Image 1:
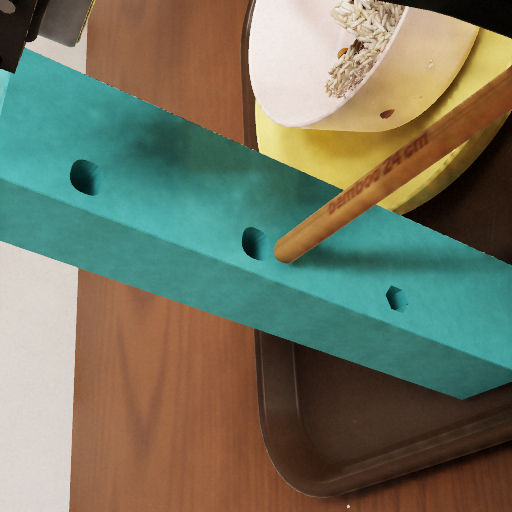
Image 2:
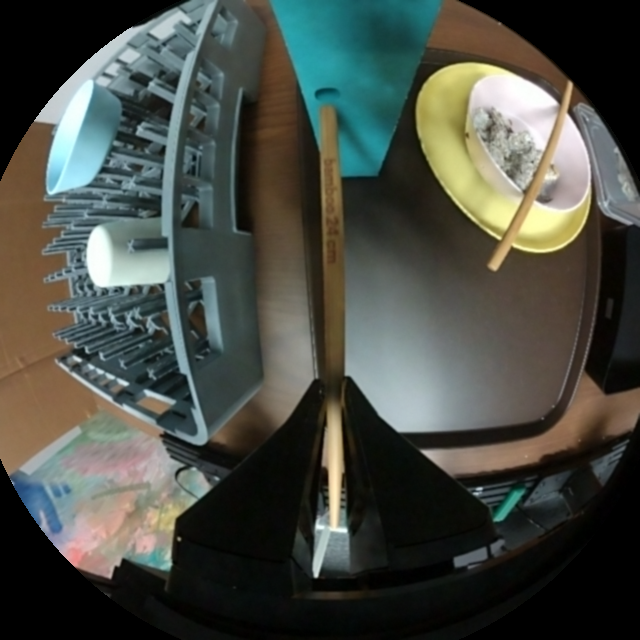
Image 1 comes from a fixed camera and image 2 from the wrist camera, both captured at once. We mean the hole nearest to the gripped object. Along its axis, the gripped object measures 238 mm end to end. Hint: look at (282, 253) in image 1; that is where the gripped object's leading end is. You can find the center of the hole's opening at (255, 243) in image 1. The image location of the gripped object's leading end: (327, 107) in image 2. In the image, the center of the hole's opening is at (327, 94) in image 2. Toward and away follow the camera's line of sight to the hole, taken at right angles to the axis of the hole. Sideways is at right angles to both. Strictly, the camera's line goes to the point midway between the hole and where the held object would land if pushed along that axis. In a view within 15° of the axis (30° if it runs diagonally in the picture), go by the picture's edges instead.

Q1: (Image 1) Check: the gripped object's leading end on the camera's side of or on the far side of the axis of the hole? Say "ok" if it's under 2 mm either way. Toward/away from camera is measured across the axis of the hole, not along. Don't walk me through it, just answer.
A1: Far side
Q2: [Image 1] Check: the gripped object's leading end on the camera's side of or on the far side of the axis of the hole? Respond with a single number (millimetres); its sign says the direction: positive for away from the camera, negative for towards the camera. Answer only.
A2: 5.3
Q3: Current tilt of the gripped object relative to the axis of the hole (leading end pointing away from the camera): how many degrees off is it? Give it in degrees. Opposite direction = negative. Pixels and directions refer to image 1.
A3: 3
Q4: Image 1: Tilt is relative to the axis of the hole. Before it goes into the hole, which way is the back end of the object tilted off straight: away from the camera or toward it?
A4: The back end is tilted 3° toward the camera.
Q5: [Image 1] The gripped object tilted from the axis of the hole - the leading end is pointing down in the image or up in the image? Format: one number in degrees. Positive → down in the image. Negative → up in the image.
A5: 2
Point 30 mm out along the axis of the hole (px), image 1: (317, 201)
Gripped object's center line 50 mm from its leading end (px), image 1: (386, 178)
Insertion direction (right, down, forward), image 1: [-0.56, 0.37, 0.74]
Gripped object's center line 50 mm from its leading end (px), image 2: (332, 210)
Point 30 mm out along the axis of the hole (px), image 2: (331, 154)
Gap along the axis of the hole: 1.4 mm
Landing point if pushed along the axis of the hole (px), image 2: (327, 105)
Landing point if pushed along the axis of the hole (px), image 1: (279, 255)
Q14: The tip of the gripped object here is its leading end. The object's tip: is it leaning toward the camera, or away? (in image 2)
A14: away
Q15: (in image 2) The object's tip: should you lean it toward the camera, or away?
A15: toward
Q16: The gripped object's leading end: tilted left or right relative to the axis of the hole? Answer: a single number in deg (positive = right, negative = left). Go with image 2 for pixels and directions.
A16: 1
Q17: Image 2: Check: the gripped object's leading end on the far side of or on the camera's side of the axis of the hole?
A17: Far side
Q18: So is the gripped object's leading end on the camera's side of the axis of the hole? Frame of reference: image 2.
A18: No
